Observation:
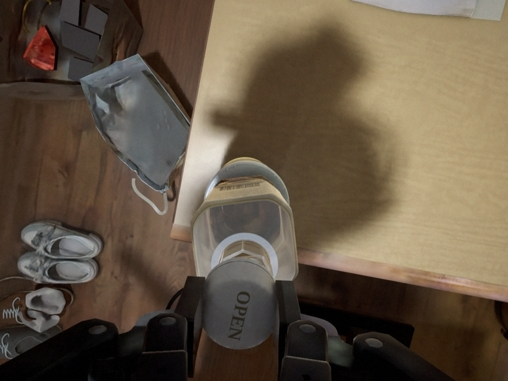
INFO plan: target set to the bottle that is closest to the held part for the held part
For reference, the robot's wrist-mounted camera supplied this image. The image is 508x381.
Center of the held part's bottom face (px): (239, 291)
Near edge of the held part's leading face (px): (241, 256)
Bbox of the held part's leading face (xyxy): [203, 257, 276, 325]
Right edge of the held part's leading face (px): (276, 292)
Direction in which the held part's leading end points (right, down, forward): [-0.01, -0.20, 0.98]
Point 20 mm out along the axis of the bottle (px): (243, 293)
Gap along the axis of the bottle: 9 mm
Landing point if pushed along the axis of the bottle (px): (240, 284)
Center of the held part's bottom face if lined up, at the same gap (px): (244, 284)
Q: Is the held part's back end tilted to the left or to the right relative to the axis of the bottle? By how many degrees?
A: 0 degrees
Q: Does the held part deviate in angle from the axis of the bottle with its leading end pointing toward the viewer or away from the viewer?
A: Toward
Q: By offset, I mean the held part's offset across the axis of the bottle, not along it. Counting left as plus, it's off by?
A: 2 mm
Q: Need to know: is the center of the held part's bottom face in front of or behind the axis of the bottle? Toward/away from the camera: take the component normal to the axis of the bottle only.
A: Behind
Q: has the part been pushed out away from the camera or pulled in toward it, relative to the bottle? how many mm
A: pushed out away from the camera, 3 mm
